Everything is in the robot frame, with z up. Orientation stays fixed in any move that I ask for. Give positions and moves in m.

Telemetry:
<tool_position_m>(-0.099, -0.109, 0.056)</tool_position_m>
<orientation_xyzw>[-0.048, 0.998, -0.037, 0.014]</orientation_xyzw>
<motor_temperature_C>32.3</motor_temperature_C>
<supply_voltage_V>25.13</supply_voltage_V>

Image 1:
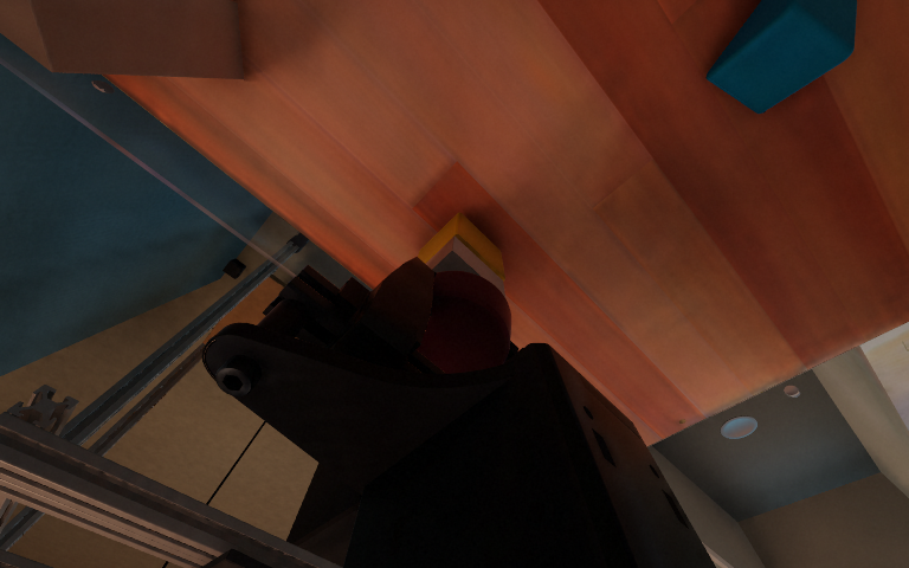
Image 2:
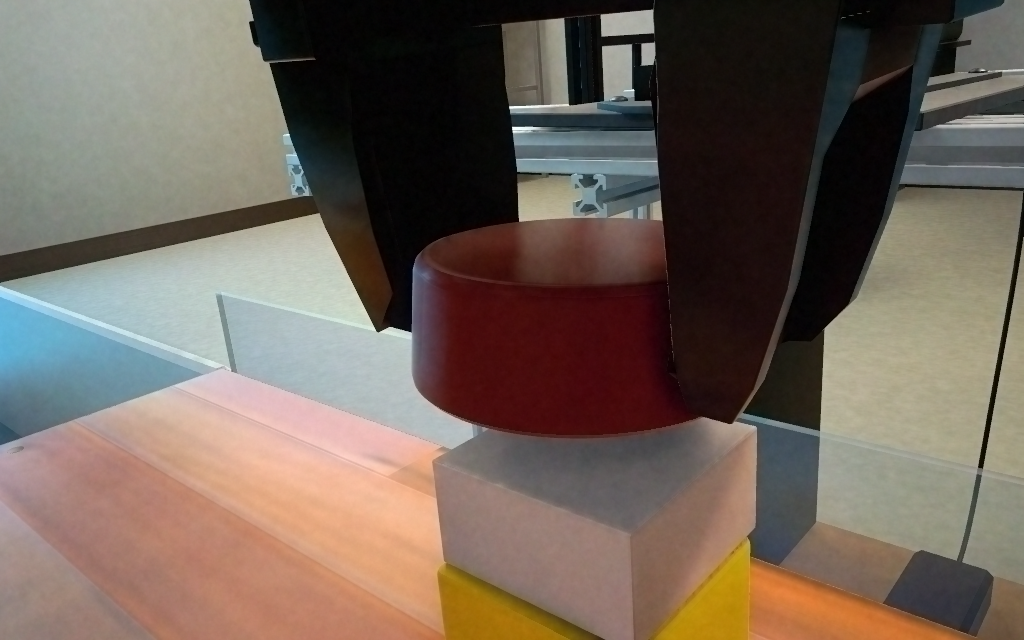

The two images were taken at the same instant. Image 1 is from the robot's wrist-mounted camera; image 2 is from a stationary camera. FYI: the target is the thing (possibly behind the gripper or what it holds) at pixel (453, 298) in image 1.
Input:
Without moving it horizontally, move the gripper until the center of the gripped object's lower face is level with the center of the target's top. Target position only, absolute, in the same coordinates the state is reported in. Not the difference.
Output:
(-0.099, -0.109, 0.048)
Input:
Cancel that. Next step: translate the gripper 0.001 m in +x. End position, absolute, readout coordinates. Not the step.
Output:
(-0.098, -0.109, 0.056)
